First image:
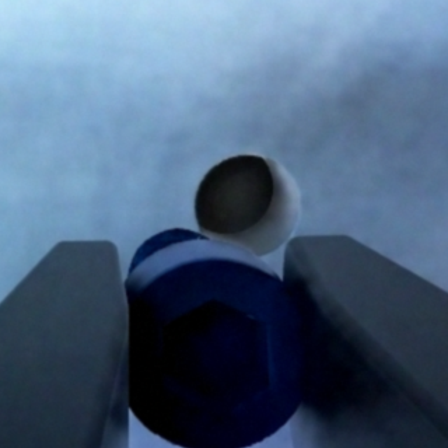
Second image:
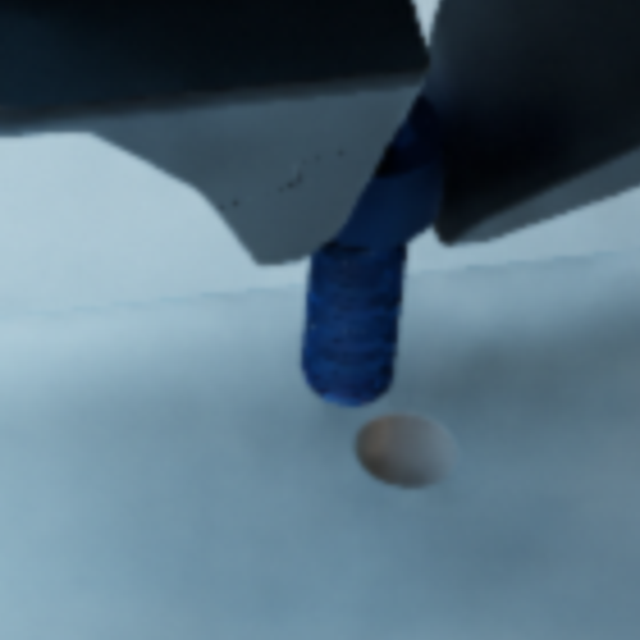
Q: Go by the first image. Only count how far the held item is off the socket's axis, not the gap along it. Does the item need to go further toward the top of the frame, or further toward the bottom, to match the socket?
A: Further toward the top
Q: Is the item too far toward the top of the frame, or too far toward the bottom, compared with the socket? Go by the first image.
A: Too far toward the bottom
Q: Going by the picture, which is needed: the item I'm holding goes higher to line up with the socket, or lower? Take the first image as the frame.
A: higher
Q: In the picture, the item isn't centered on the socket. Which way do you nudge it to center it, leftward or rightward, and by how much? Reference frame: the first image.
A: Rightward, 8 mm
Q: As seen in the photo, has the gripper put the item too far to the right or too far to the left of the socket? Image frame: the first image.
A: It has put it too far to the left.
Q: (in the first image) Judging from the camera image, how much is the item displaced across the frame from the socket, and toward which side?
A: 8 mm toward the left
